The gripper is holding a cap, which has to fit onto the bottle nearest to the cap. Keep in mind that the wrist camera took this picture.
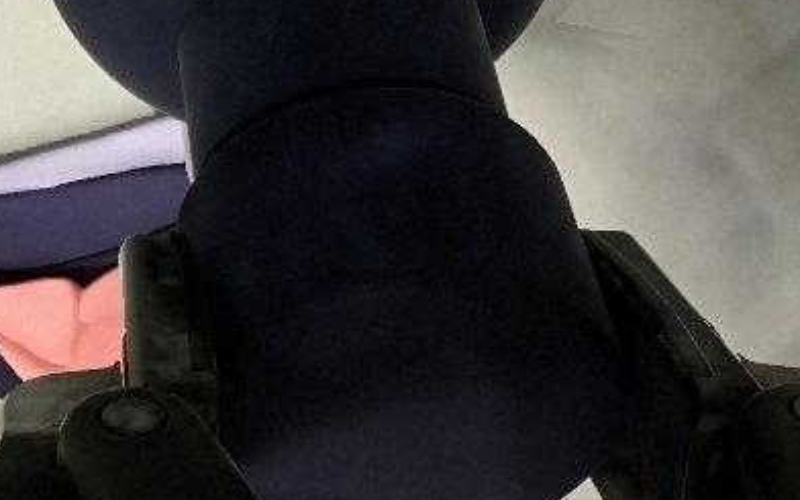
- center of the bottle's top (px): [354, 180]
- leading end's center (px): [366, 230]
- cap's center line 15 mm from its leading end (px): [387, 334]
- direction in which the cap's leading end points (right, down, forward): [0.00, -0.67, 0.74]
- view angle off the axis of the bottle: 54.9°
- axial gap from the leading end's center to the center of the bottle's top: 8 mm
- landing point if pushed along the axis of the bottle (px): [353, 168]
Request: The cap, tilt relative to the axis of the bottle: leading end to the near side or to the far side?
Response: far side
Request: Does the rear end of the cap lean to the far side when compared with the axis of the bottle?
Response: no
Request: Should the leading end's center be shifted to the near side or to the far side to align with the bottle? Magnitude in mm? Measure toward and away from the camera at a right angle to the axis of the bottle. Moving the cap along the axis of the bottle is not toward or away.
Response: 2 mm to the far side
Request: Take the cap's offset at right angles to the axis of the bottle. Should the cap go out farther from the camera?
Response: Yes
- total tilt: 10.2°
